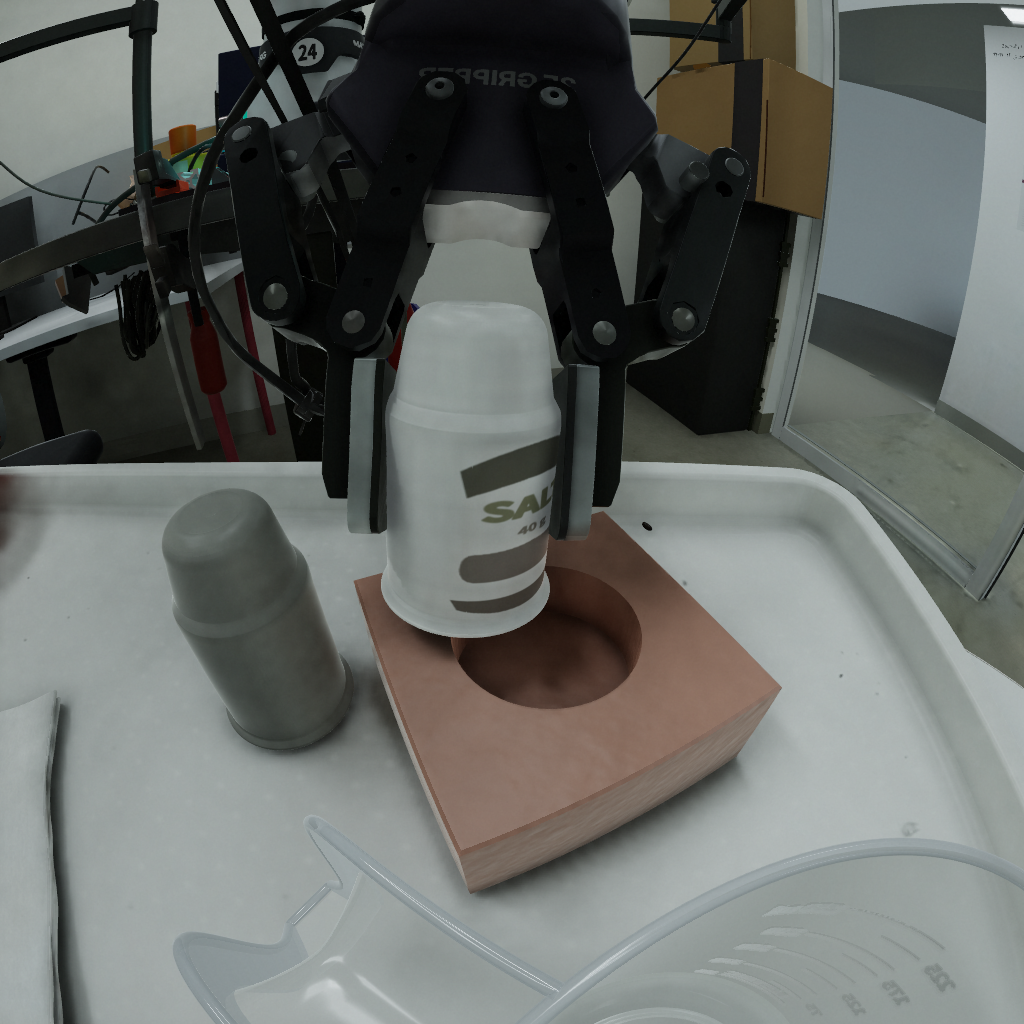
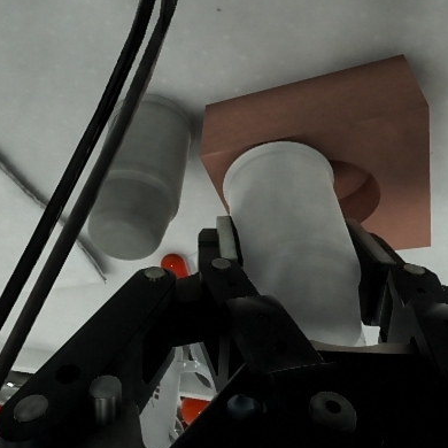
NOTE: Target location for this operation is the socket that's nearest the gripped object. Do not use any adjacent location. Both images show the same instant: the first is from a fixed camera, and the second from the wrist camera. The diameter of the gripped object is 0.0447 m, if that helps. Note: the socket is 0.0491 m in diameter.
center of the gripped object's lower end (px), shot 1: [465, 586]
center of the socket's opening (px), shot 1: [547, 628]
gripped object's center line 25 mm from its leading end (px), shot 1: [468, 503]
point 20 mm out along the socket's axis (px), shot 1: [551, 570]
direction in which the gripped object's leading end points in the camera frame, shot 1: [-0.08, 0.88, 0.46]
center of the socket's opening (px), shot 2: [319, 200]
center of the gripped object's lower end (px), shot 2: [276, 183]
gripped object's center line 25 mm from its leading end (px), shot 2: [285, 226]
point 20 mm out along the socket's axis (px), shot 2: [325, 237]
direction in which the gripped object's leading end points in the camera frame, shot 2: [0.05, -0.62, 0.79]
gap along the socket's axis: 3.8 mm
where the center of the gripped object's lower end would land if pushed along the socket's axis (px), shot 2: [276, 176]
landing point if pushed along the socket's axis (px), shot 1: [466, 597]
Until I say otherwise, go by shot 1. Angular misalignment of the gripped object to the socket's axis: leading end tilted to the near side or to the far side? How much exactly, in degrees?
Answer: 7.1° to the near side
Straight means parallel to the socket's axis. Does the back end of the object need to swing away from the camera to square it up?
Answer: No
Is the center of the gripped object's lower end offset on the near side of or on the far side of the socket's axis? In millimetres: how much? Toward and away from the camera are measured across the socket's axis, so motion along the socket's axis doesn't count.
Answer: 11.5 mm to the far side
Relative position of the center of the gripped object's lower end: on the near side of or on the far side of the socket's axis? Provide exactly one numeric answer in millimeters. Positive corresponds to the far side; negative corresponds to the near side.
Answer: 11.5
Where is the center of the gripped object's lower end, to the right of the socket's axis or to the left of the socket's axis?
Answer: left
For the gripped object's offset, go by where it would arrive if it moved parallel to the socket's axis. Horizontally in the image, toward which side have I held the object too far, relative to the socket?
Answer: The left.
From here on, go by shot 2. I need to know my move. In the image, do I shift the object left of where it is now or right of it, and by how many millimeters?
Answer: Right of it, 16.9 mm
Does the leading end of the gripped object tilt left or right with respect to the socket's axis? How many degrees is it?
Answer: 5.8° left
